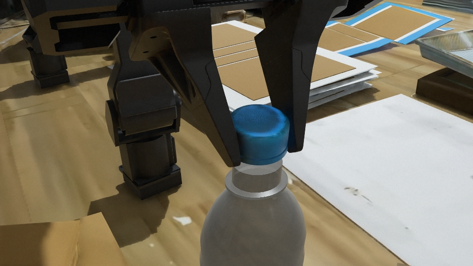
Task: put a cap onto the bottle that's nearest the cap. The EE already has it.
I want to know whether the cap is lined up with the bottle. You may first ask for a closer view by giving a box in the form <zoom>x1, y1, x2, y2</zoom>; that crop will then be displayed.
<zoom>180, 80, 290, 190</zoom>
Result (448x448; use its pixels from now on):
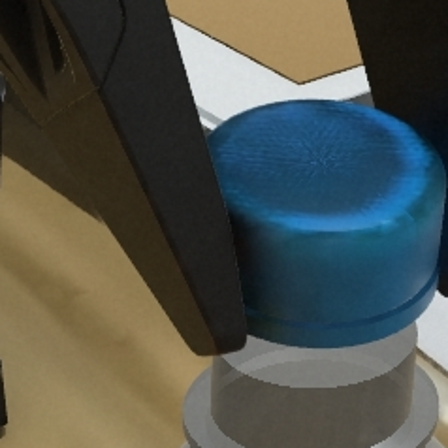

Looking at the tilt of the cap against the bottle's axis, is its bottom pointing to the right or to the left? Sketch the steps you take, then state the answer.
Bottom at [311, 267]
10 mm back along its center line: [316, 203]
If it were straight, that would be at [310, 197]
The difference has a component of 5.4 px to the right
At about 8.08 px/mm, that's 5.4 / 8.08 = 0.7 mm
Its top leans asin(0.7 / 10) = 4° that way, so its bottom points to the left
So: left

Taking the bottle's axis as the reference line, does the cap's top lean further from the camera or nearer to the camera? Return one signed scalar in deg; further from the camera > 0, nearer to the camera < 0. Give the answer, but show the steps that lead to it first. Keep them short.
If it were straight, the cap would be seen about 60° from end-on
It's seen about 52° from end-on
Its top leans 60 - 52 = 8° nearer to the camera, so its bottom points further from the camera
So: -8

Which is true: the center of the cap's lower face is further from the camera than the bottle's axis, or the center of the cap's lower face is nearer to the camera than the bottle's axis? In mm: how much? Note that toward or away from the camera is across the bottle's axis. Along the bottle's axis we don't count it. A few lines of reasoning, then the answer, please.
Bottom at [311, 267], bottle at [315, 331]
Gap along the axis ≈ 8.0 mm
Pushed straight on, it lands at [312, 321]
Its miss has a component of 9.8 px further from the camera
Scale that way ≈ 4.11 px/mm
Offset = 9.8 / 4.11 = 2.4 mm
So: further, 2.4 mm

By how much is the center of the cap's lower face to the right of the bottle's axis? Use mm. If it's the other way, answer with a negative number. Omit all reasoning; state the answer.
-0.4
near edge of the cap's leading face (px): [311, 349]
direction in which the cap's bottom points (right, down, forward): [-0.03, 0.81, 0.59]
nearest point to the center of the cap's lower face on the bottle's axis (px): [314, 276]
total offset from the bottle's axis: 2.4 mm
